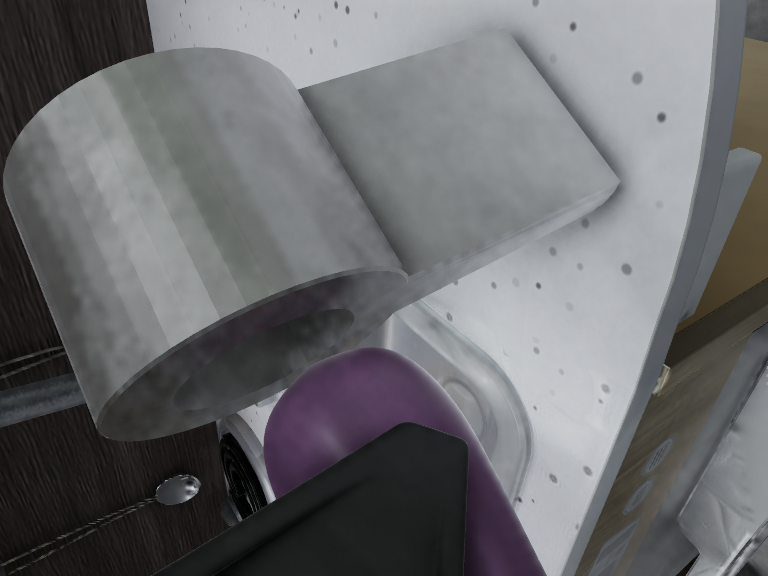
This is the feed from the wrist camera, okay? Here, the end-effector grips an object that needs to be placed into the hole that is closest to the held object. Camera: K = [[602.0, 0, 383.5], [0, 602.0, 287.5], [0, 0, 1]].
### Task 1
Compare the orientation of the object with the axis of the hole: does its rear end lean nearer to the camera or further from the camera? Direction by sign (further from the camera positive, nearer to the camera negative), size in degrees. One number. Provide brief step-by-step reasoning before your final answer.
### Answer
Leading end at (312, 364)
10 mm back along its center line: (339, 406)
If it were straight, that would be at (335, 408)
The difference has a component of 0.2 px further from the camera
At about 0.74 px/mm, that's 0.2 / 0.74 = 0.3 mm
Its rear end leans asin(0.3 / 10) = 2° that way, so its leading end points nearer to the camera
Final answer: 2
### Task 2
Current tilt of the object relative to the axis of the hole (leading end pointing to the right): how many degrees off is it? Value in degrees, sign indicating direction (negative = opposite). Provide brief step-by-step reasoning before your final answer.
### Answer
Leading end at (312, 364)
10 mm back along its center line: (339, 406)
If it were straight, that would be at (335, 408)
The difference has a component of 4.2 px to the right
At about 5.2 px/mm, that's 4.2 / 5.2 = 0.8 mm
Its rear end leans asin(0.8 / 10) = 5° that way, so its leading end points to the left
Final answer: -5
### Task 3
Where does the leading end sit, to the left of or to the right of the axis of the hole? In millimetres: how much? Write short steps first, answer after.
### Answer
Leading end at (312, 364), hole at (268, 361)
Gap along the axis ≈ 5.4 mm
Pushed straight in, it lands at (300, 340)
Its miss has a component of 37.7 px to the right
Scale that way ≈ 5.04 px/mm
Offset = 37.7 / 5.04 = 7.5 mm
Final answer: right, 7.5 mm
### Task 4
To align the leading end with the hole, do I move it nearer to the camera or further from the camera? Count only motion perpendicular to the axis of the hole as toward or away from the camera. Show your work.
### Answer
Leading end at (312, 364), hole at (268, 361)
Gap along the axis ≈ 5.4 mm
Pushed straight in, it lands at (300, 340)
Its miss has a component of 3.7 px nearer to the camera
Scale that way ≈ 1.27 px/mm
Offset = 3.7 / 1.27 = 2.9 mm
Final answer: further
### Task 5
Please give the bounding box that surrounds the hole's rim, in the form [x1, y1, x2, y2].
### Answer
[173, 309, 354, 409]
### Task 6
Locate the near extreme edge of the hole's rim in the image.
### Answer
(252, 336)
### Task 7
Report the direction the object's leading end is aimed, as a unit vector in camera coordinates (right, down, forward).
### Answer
[-0.55, -0.80, 0.23]
